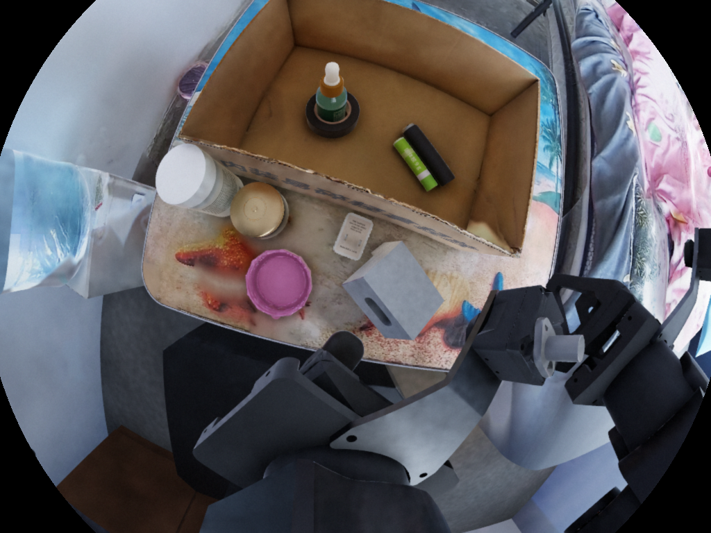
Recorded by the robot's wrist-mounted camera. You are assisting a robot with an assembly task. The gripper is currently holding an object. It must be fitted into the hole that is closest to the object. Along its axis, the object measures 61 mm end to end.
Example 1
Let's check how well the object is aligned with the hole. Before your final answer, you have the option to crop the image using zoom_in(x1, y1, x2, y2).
zoom_in(300, 270, 430, 400)
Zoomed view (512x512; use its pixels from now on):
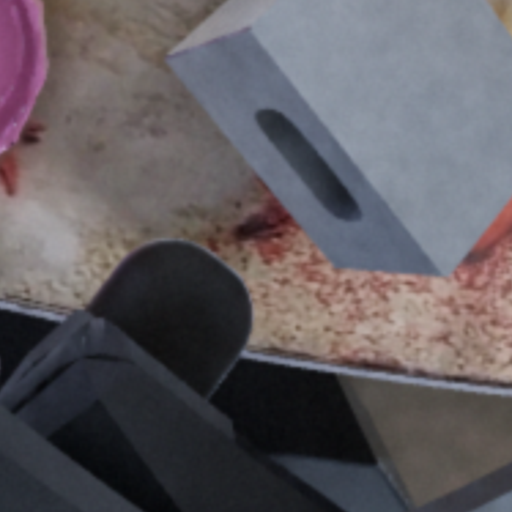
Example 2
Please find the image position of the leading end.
(218,259)
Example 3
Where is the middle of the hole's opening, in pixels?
(309,166)
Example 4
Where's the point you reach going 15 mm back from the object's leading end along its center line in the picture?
(170,323)
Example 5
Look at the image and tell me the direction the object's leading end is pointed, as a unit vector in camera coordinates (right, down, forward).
[0.58, -0.73, 0.37]
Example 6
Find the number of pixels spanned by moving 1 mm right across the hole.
4.9
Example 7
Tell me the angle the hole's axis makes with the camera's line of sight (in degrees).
67
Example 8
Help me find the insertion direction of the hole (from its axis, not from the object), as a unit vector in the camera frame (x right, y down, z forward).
[0.67, -0.59, 0.44]
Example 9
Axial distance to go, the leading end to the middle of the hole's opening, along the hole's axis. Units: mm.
30 mm
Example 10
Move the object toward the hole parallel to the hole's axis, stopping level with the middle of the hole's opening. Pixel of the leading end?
(318,156)
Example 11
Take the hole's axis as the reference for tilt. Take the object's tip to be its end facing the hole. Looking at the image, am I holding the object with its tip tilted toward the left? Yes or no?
Yes
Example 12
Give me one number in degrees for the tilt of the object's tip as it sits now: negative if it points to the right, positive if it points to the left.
+8°
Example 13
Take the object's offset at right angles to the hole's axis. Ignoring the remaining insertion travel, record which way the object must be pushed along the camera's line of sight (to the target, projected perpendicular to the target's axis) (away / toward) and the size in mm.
Away, 7 mm
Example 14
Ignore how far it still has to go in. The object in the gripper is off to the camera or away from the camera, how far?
To the camera, 7 mm.
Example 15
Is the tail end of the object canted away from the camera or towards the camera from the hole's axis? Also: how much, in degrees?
6° away
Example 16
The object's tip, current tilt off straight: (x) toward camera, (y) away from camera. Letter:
x
